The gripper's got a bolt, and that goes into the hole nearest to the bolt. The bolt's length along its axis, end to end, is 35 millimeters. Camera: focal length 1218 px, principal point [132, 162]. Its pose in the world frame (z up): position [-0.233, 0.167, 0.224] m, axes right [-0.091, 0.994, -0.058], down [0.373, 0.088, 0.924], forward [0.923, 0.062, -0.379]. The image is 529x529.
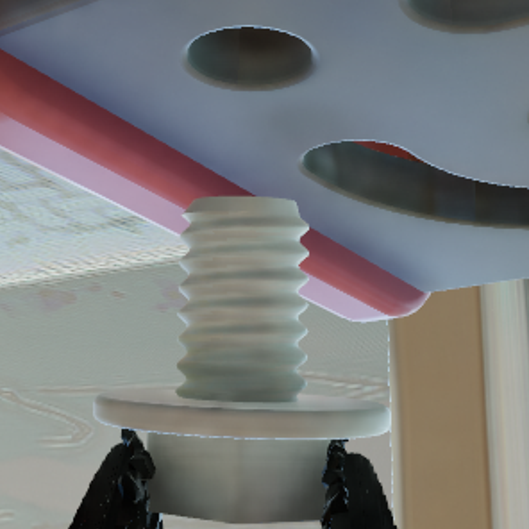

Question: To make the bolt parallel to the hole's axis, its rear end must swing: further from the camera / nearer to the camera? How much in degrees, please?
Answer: nearer, 15°

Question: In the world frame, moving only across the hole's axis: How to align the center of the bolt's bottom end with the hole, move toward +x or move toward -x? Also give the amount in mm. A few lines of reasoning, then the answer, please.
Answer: Move to the right ≈ 0.5 mm, along [-0.17, 0.99, 0.00]
Move further from the camera ≈ 0.0 mm, along [0.99, 0.17, 0.00]
x: 0.5 × -0.17 + 0.0 × 0.99 = -0.1 mm
=> -x, 0.1 mm

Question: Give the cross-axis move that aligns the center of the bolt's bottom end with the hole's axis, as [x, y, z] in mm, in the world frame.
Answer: [0.0, 0.5, 0.0]

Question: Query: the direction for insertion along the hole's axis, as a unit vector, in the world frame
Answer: [0.00, 0.00, -1.00]
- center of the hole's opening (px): [249, 59]
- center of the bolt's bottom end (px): [241, 201]
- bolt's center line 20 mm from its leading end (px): [238, 372]
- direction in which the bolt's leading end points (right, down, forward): [0.03, -0.99, 0.13]

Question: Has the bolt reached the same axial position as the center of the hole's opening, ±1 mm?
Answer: no
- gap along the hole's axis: 18.9 mm
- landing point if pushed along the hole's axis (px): [245, 59]
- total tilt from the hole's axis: 15°
